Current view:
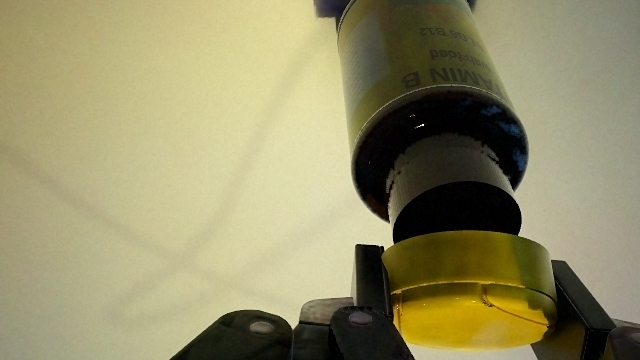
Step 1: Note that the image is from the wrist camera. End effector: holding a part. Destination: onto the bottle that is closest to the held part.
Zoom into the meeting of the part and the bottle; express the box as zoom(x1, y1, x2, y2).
zoom(300, 70, 590, 360)
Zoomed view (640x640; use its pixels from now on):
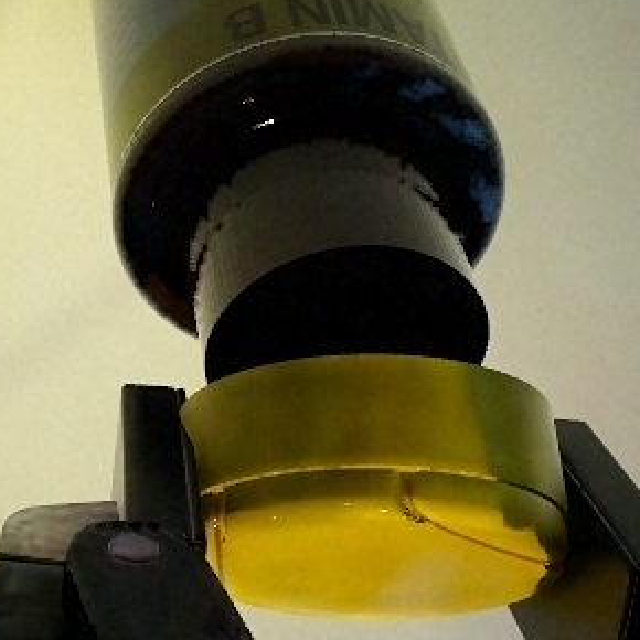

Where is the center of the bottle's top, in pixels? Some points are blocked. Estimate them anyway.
(345,353)

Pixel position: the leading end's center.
(361,423)

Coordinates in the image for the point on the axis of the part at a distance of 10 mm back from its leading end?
(364,514)

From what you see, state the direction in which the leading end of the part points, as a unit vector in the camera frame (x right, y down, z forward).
[0.06, -0.89, 0.45]

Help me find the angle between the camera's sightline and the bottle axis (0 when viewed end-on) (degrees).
46

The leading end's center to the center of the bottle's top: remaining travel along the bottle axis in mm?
10.5 mm

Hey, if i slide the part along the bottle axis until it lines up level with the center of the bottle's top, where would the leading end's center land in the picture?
(342,355)

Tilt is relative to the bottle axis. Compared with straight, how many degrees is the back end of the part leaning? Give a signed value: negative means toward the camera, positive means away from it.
+21°

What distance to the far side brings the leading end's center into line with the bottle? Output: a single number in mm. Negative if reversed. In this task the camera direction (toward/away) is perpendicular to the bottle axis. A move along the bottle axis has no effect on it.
-0.2

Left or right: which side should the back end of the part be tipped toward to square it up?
Right
